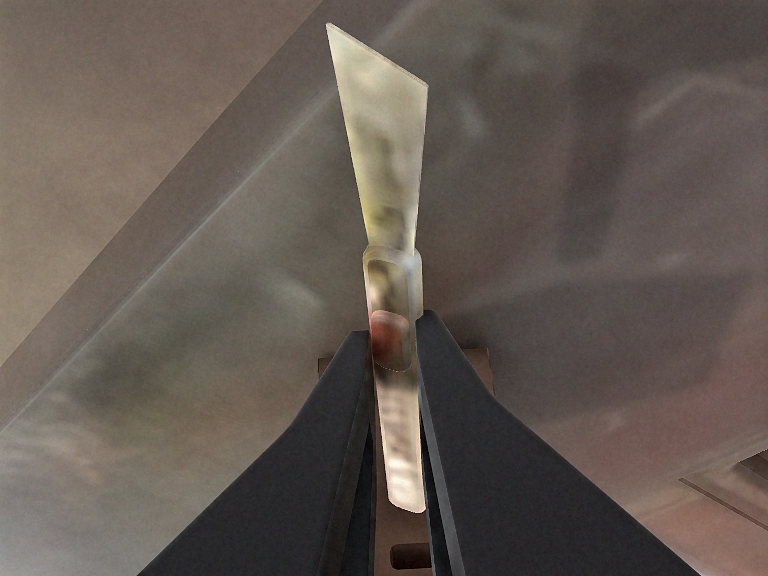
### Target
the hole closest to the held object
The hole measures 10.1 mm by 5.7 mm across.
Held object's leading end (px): [409, 503]
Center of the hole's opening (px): [413, 555]
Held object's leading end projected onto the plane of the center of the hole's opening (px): [411, 531]

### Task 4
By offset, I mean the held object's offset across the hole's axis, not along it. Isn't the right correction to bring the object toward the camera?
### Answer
Yes

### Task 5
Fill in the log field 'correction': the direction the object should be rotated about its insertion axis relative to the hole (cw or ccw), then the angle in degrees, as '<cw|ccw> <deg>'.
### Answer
ccw 23.3

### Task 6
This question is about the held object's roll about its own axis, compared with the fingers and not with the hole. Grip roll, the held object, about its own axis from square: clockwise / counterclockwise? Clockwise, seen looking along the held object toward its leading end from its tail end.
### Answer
Clockwise
